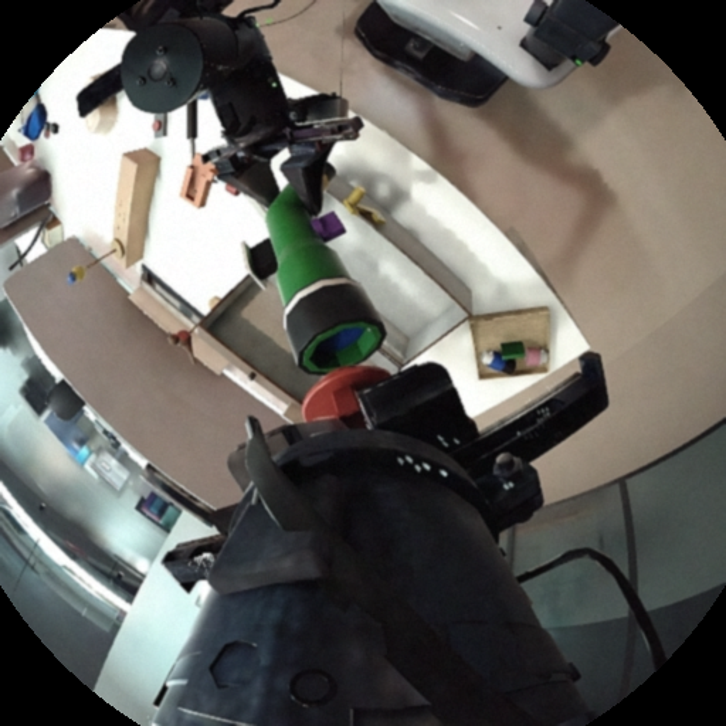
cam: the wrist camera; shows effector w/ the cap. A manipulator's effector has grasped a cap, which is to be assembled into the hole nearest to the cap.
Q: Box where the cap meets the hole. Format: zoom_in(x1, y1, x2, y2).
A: zoom_in(240, 280, 410, 450)
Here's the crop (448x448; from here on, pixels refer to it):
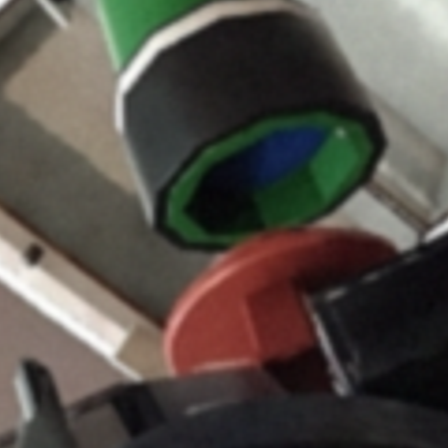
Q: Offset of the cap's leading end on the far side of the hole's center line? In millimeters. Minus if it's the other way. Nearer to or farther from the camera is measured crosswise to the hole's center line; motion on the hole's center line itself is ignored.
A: 0
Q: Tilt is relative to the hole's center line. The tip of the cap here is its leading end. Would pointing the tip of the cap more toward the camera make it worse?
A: No
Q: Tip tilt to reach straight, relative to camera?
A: 17° toward the camera.
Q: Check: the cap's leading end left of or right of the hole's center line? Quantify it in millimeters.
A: left, 7 mm
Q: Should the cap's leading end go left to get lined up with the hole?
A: no
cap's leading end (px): (282, 286)
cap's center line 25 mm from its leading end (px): (314, 375)
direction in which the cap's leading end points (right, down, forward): [-0.30, -0.68, 0.67]
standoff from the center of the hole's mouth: 25 mm
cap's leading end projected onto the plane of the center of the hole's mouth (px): (245, 197)
